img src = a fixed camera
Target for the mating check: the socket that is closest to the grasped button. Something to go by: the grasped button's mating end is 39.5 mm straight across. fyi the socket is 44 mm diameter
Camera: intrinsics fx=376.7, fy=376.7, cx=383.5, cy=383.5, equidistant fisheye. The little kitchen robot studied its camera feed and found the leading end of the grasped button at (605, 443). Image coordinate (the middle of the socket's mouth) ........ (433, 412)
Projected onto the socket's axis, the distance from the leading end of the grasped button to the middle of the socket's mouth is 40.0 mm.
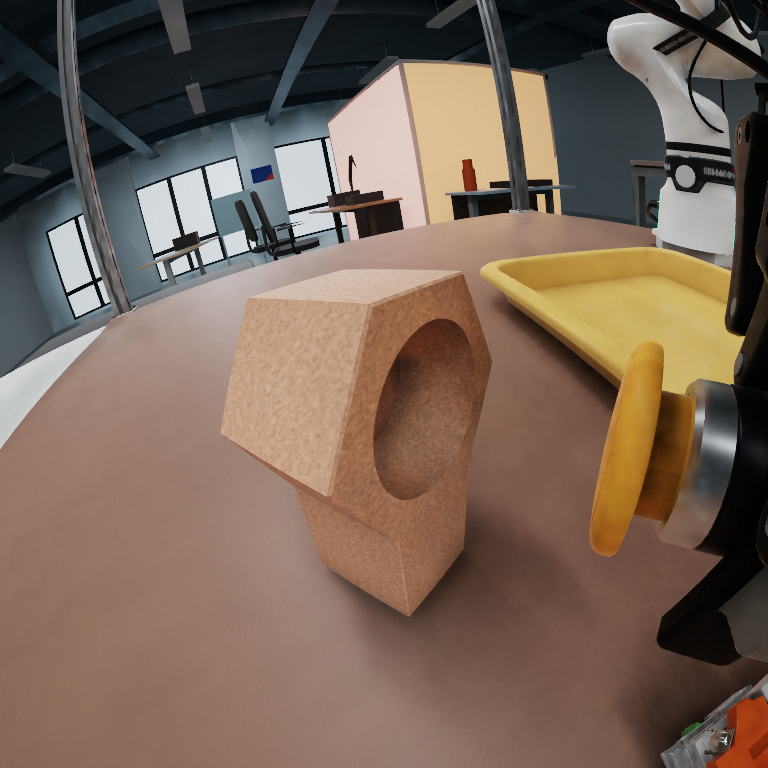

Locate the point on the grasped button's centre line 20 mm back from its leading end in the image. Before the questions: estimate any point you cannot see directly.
(704, 465)
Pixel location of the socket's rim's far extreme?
(469, 420)
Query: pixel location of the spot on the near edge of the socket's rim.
(379, 399)
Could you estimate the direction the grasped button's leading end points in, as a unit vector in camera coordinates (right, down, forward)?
[-0.77, -0.17, 0.61]
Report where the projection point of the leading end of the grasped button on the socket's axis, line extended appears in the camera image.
(603, 456)
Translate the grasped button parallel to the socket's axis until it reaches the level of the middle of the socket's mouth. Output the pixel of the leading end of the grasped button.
(427, 398)
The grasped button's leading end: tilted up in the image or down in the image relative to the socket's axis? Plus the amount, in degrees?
1° down
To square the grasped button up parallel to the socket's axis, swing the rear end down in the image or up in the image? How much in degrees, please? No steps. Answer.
1° down
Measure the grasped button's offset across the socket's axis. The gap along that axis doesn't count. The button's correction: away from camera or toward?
Away from the camera.
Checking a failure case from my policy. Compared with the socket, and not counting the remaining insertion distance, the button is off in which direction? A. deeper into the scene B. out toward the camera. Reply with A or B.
B
